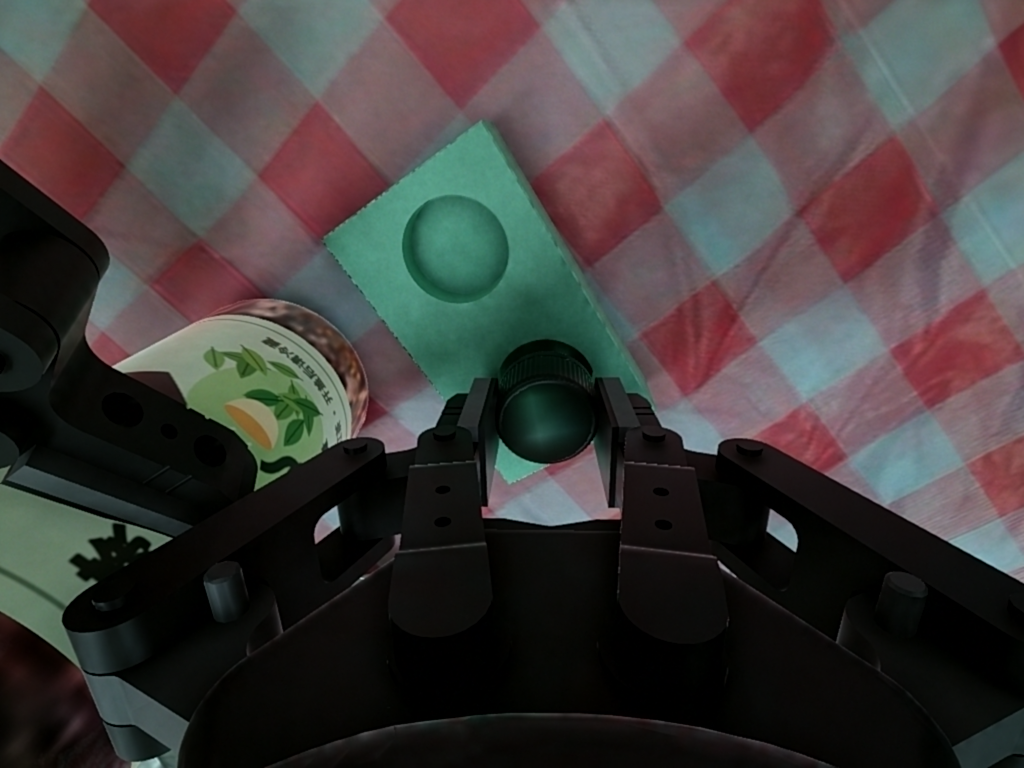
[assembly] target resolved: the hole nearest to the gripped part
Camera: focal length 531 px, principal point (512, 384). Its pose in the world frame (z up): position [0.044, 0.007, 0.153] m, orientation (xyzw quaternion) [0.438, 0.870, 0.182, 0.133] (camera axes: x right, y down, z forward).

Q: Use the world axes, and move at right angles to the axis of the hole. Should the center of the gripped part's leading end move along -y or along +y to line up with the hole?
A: -y
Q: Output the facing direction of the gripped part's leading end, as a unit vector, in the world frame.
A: [0.00, -0.03, -1.00]
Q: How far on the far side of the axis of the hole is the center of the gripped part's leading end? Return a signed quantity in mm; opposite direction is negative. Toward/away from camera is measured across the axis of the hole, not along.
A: 1.7
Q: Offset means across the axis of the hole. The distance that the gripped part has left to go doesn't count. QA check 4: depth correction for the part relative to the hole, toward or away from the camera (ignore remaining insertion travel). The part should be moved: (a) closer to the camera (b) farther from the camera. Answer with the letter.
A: a
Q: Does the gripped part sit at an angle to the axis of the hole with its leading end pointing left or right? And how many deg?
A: Left, 1°
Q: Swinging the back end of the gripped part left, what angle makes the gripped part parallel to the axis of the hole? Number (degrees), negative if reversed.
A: 1
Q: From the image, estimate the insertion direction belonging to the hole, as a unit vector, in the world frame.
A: [0.00, 0.00, -1.00]
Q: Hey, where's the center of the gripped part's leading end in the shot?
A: (546, 394)
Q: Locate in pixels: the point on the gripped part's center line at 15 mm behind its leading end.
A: (546, 419)
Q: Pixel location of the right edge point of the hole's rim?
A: (594, 386)
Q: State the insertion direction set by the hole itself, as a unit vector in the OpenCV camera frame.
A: [0.07, -0.43, 0.90]
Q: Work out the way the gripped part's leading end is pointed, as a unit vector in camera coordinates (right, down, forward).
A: [0.05, -0.45, 0.89]
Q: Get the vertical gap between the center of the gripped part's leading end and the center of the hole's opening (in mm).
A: 3.6 mm
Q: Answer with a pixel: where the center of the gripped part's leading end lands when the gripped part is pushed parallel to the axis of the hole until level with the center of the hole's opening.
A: (546, 389)
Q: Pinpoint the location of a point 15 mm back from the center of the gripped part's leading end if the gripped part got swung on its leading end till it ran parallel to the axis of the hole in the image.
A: (545, 418)
